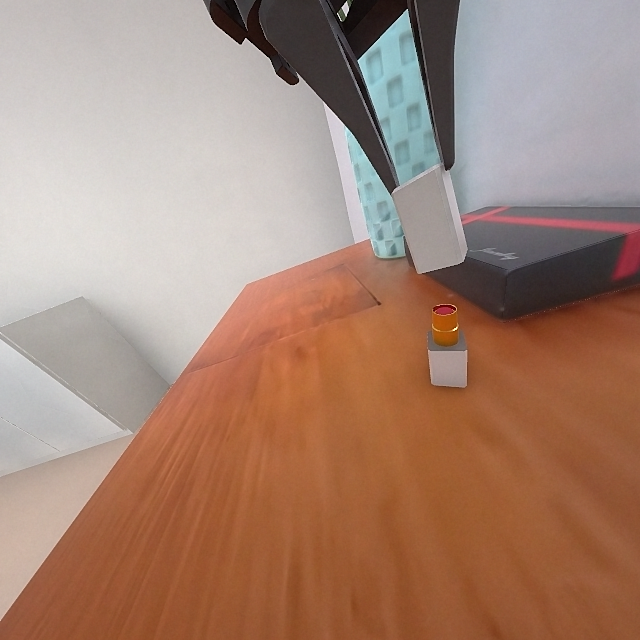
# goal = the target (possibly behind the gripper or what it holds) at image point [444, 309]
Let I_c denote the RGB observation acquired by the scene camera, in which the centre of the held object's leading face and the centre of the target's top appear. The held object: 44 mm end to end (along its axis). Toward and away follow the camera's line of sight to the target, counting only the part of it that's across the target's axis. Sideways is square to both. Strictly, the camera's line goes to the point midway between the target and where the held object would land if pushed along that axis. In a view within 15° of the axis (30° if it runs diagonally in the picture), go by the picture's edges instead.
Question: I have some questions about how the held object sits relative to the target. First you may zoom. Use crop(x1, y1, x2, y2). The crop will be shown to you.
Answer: crop(360, 160, 570, 370)
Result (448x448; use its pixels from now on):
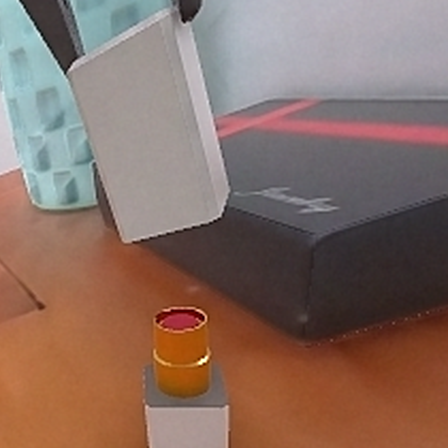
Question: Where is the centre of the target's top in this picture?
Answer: (179,319)
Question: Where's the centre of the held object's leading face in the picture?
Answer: (175,216)
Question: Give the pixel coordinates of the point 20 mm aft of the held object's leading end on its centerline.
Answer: (153,139)
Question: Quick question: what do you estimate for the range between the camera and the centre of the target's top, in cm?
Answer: 14.7 cm
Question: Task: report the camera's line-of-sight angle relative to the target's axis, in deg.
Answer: 58
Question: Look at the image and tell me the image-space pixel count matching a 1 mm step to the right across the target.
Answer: 4.1
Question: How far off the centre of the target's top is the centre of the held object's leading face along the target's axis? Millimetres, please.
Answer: 31 mm
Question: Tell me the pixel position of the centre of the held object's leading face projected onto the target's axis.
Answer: (174,216)
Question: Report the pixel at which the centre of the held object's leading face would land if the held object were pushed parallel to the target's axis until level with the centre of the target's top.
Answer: (179,318)
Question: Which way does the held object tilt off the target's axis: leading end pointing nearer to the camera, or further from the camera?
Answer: Nearer
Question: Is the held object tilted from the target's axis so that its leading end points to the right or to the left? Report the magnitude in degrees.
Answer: 11 deg right
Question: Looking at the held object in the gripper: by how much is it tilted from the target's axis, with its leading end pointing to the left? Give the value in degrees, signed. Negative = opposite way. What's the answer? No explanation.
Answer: -11
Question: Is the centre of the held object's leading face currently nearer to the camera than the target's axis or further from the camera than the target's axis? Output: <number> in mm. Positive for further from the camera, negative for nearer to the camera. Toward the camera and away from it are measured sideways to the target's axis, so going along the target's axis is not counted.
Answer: 0
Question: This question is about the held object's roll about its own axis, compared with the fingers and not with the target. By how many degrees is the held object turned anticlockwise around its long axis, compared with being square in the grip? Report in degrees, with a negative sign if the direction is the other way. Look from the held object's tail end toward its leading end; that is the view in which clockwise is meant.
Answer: -13
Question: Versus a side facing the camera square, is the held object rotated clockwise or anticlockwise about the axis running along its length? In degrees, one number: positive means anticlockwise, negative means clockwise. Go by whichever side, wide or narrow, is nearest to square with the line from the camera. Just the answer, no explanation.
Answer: -14
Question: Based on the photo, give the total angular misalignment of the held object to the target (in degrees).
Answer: 11
